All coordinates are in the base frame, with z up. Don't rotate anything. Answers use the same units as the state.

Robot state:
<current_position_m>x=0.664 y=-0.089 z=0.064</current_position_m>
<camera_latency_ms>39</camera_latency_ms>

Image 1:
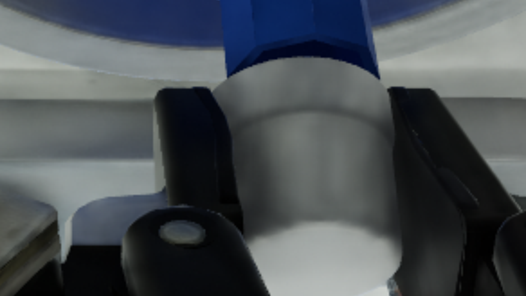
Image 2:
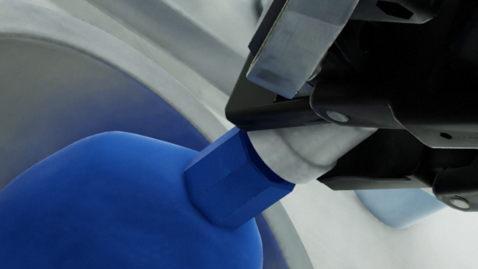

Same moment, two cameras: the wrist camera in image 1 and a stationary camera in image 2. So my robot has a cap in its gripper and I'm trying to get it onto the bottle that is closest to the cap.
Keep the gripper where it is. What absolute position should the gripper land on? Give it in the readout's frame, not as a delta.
x=0.664 y=-0.089 z=0.064
